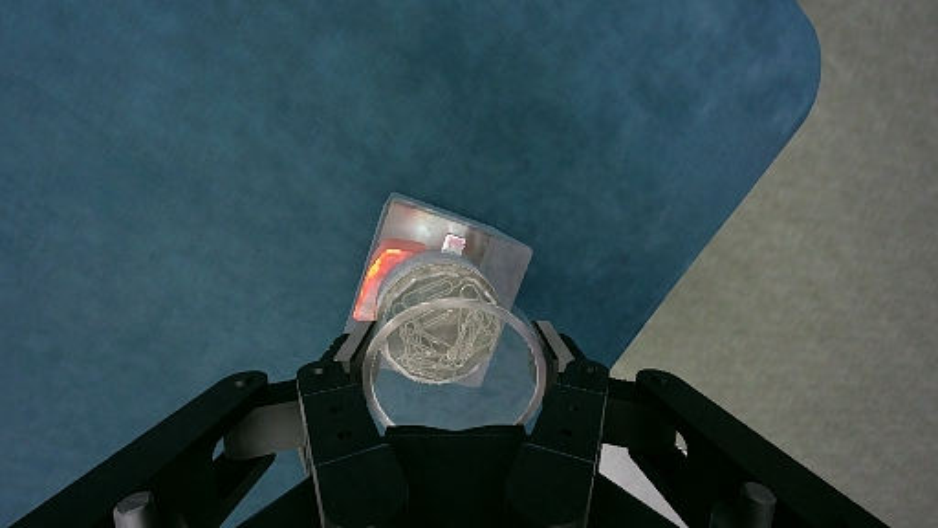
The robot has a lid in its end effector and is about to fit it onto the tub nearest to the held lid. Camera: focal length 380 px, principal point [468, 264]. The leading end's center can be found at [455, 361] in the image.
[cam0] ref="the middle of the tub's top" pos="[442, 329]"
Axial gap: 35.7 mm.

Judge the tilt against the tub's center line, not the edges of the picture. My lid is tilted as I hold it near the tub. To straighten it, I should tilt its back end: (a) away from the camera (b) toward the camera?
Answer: b

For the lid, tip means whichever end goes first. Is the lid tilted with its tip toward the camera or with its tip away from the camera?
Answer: It's tilted 4° with its tip toward the camera.

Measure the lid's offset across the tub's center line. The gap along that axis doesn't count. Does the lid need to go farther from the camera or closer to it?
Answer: Farther from the camera, by 2.6 mm.

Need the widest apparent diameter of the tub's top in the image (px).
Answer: 121 px

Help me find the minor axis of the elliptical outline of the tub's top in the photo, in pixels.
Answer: 109 px

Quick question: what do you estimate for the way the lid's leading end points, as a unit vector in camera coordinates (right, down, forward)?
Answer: [-0.03, -0.35, 0.94]

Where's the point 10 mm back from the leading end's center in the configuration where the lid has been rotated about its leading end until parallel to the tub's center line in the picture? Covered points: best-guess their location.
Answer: [459, 375]

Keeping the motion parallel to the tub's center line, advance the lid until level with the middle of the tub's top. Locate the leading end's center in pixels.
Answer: [442, 323]
